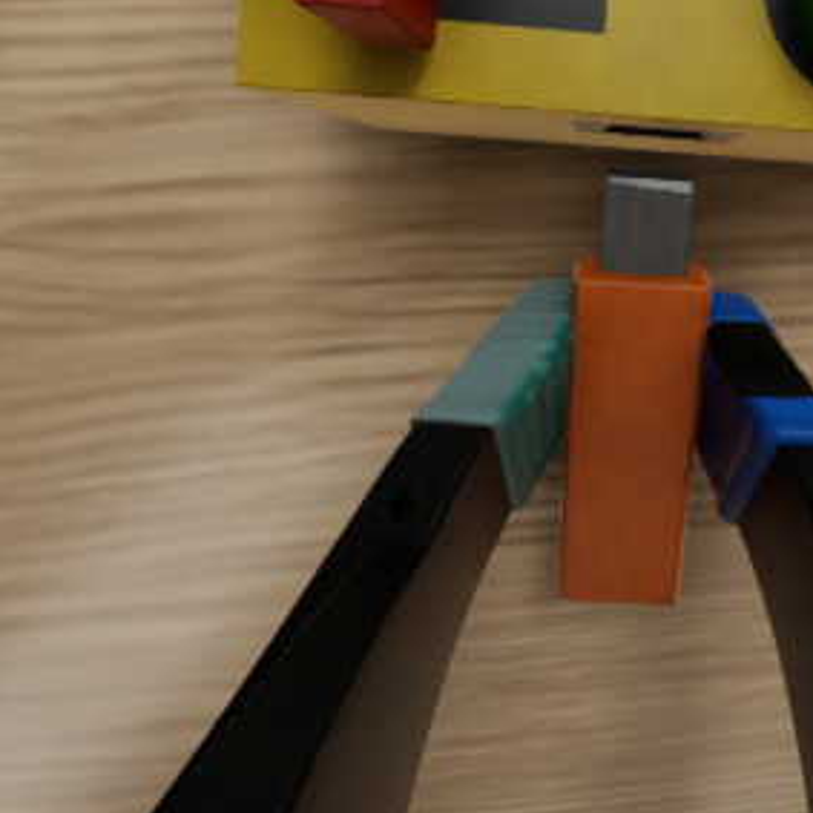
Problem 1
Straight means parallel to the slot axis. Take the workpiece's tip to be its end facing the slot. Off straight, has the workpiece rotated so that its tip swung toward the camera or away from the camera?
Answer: Toward the camera
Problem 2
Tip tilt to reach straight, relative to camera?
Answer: 14.4° away from the camera.
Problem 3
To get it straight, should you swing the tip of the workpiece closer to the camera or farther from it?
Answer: farther
